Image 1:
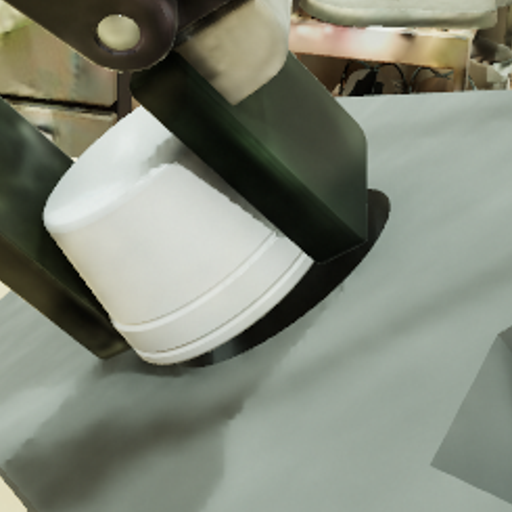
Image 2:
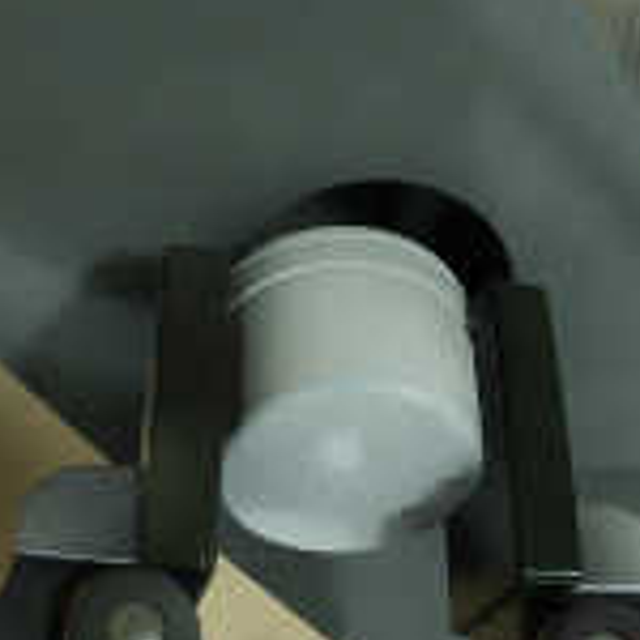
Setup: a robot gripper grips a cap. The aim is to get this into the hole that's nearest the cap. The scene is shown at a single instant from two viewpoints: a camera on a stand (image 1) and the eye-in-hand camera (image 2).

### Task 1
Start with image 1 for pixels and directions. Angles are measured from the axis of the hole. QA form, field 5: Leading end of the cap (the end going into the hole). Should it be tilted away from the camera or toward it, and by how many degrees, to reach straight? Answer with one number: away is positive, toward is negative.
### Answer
-5°

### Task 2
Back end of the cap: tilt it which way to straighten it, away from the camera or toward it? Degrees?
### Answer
Away from the camera, 5°

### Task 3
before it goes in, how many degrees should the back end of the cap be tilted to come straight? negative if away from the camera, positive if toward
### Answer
-5°

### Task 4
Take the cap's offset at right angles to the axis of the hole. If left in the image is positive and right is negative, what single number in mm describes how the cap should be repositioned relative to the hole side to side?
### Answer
-4.9 mm

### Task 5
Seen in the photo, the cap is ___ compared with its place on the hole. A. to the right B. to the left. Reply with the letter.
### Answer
B

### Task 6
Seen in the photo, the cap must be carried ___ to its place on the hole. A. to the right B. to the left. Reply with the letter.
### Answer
A
